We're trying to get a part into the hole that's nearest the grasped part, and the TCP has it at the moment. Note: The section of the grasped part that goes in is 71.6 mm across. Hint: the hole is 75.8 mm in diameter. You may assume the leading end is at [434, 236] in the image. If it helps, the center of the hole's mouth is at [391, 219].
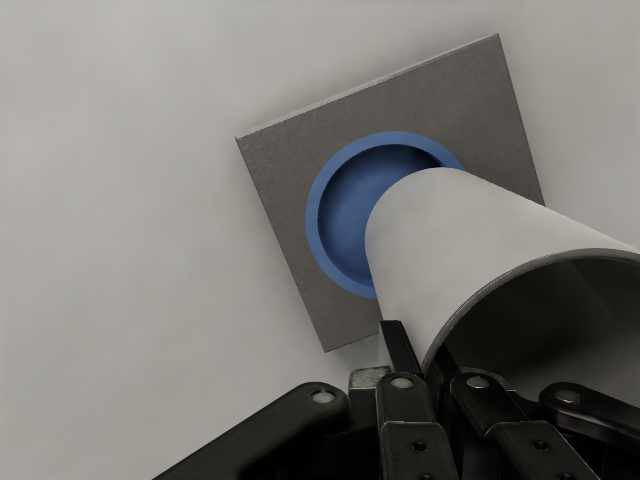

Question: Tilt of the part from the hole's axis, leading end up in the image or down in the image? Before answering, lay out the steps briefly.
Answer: Leading end at [434, 236]
50 mm back along its center line: [468, 278]
If it were straight, that would be at [467, 267]
The difference has a component of 10.4 px down in the image
At about 2.35 px/mm, that's 10.4 / 2.35 = 4.4 mm
Its back end leans asin(4.4 / 50) = 5° that way, so its leading end points up in the image
Answer: up
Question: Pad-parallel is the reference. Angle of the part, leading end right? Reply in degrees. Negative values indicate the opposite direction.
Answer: -4
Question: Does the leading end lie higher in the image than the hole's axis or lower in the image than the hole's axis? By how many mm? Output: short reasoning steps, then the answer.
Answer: Leading end at [434, 236], hole at [391, 219]
Gap along the axis ≈ 13.0 mm
Pushed straight in, it lands at [427, 230]
Its miss has a component of 11.9 px down in the image
Scale that way ≈ 1.9 px/mm
Offset = 11.9 / 1.9 = 6.3 mm
Answer: lower, 6.3 mm
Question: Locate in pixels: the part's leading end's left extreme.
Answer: [364, 238]
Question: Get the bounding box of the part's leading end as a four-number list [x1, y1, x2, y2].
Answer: [364, 167, 503, 300]
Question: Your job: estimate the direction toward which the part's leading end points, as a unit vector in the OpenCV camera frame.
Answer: [-0.08, -0.34, 0.94]
